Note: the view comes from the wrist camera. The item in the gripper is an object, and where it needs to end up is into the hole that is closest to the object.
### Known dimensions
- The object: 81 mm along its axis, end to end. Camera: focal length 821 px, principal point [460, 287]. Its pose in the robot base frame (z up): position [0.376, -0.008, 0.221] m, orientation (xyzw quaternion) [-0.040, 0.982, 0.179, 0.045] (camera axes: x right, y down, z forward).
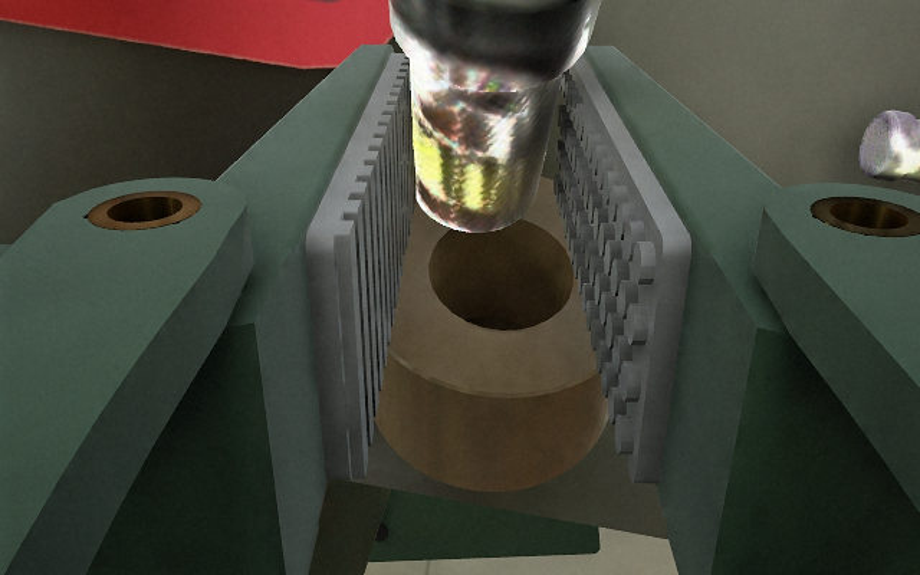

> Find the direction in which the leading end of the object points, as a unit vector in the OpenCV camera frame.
[-0.04, 0.51, 0.86]

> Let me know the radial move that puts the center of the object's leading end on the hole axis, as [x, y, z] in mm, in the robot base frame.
[-5.6, -0.3, -0.8]

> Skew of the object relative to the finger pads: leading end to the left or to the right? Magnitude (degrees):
Left, 3 degrees

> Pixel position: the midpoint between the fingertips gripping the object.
[485, 132]

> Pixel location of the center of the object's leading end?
[474, 179]

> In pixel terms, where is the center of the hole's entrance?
[500, 269]

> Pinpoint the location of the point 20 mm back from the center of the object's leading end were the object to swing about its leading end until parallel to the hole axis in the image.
[480, 76]

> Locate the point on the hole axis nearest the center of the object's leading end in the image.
[510, 180]

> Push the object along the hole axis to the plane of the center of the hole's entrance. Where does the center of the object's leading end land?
[469, 269]

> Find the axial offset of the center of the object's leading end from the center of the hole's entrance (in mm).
22.4 mm

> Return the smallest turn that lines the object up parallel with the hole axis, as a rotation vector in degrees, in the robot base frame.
[7, 1, 2]

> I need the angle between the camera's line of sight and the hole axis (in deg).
40 degrees

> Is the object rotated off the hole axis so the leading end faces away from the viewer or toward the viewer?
Away

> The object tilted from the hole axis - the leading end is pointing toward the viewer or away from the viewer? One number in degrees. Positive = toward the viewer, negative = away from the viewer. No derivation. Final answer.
-7

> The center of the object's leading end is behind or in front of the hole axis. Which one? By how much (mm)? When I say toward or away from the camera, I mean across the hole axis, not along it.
In front, 0.6 mm

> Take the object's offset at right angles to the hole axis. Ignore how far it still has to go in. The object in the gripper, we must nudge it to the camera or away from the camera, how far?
Away from the camera, 0.6 mm.
